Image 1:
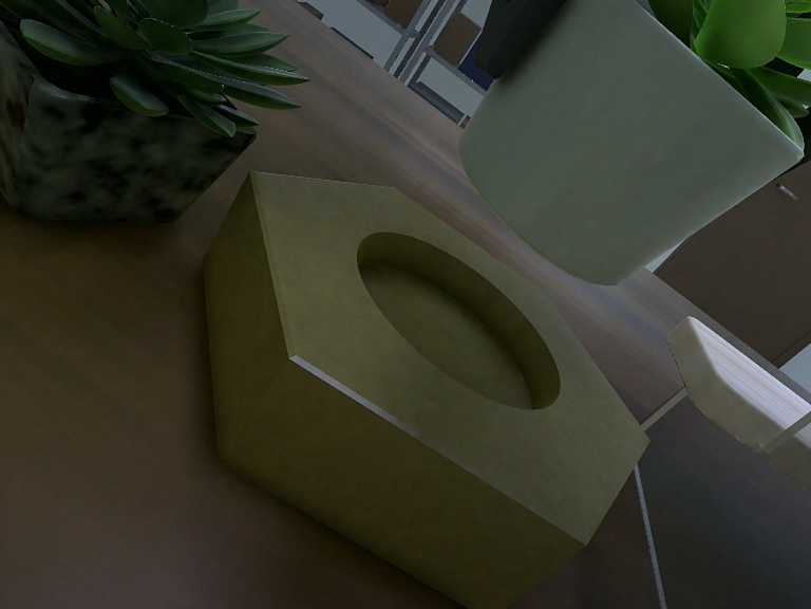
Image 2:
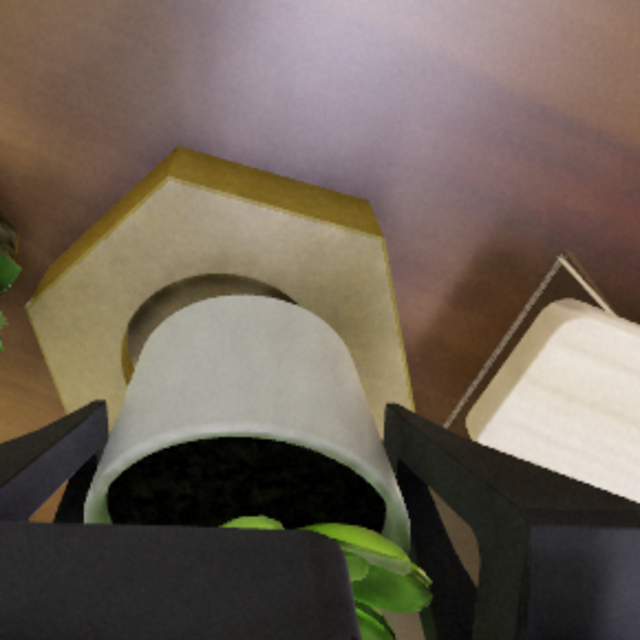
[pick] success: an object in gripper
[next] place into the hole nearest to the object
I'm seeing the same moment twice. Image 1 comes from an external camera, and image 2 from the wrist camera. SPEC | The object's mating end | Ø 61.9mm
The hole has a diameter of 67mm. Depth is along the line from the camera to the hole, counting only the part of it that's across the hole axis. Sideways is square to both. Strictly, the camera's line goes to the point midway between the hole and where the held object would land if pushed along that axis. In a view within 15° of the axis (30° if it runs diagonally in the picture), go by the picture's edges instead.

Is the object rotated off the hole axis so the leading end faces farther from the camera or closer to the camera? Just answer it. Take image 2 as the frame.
closer

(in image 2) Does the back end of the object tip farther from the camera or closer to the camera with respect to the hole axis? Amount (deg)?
8 degrees farther

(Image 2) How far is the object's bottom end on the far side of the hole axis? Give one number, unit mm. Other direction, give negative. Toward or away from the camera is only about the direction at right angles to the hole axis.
-18

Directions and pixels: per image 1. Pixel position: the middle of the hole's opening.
(462, 312)

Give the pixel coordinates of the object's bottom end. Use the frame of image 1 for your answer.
(539, 208)

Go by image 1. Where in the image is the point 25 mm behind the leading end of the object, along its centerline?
(605, 138)

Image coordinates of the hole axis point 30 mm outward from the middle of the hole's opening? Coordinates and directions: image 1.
(533, 227)

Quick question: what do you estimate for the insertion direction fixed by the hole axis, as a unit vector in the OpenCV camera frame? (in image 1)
[-0.55, 0.71, 0.44]

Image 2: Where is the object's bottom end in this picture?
(244, 377)

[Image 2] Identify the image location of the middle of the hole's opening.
(221, 364)

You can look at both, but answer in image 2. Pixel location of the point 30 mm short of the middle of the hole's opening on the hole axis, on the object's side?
(217, 424)

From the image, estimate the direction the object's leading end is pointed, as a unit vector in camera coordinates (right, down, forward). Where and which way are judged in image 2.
[0.09, -0.49, 0.87]

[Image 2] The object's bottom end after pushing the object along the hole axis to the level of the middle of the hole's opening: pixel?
(245, 319)

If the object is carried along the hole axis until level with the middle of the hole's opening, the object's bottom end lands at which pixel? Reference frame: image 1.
(473, 289)
